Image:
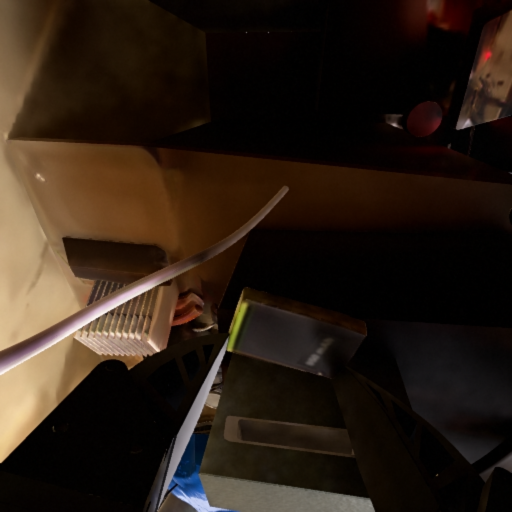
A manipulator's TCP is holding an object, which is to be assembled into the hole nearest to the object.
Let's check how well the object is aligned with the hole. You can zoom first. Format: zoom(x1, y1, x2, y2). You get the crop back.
zoom(140, 240, 400, 500)
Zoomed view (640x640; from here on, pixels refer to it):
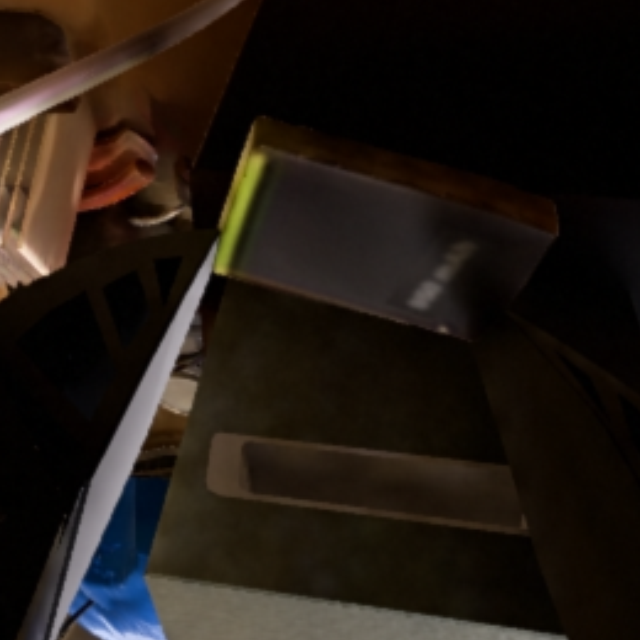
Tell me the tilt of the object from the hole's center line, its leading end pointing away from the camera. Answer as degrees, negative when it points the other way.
+4
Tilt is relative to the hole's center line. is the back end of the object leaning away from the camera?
no
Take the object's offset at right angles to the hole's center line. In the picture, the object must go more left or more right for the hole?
More right
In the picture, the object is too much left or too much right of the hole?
Too much left
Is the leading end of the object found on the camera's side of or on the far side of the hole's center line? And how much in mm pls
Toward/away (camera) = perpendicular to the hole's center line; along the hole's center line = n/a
far side, 15.8 mm
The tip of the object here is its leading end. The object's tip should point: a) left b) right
b
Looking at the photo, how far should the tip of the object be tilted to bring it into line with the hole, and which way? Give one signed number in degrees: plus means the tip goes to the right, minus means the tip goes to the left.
15°
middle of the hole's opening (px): (382, 482)
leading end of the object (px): (347, 299)
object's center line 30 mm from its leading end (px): (387, 199)
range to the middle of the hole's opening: 17.3 cm
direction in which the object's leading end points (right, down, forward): [-0.19, 0.81, 0.56]
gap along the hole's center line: 36.7 mm
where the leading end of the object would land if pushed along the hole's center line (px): (351, 408)
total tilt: 16°
